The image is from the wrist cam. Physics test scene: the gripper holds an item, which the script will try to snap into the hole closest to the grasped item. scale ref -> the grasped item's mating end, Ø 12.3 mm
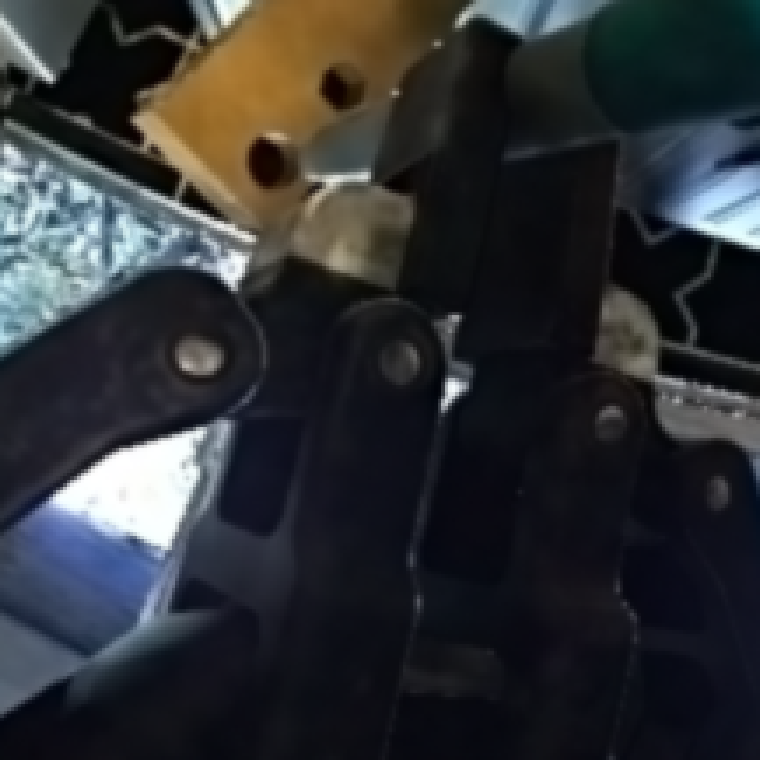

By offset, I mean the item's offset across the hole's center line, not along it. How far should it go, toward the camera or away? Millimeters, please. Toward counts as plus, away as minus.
-2.0 mm
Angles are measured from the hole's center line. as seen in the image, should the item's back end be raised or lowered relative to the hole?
it should be lowered.
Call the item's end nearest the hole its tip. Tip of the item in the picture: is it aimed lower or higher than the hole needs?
lower
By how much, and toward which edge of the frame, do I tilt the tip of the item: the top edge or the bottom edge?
3° toward the top edge
